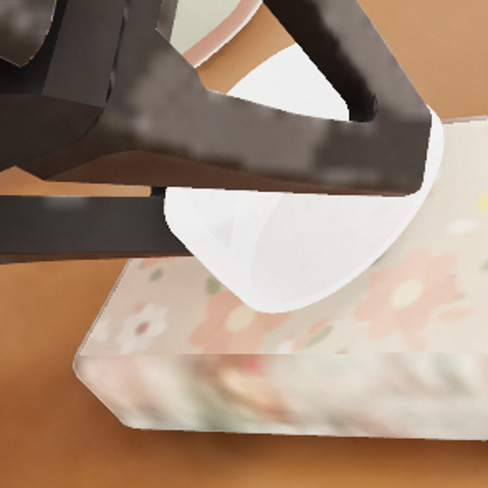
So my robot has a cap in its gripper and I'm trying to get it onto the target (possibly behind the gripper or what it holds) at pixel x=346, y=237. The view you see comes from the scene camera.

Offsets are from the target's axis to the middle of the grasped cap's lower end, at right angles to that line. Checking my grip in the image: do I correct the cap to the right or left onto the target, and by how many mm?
Left, 2.0 mm
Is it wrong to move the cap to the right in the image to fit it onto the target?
Yes
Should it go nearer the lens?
Yes
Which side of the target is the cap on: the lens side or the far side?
the far side
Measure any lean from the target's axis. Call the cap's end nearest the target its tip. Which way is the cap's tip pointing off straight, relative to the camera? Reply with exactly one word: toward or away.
toward
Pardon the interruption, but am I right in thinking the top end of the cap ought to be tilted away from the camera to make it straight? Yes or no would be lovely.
No
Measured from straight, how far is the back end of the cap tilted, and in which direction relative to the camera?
6°, away from the camera
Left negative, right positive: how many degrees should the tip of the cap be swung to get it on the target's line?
-7°
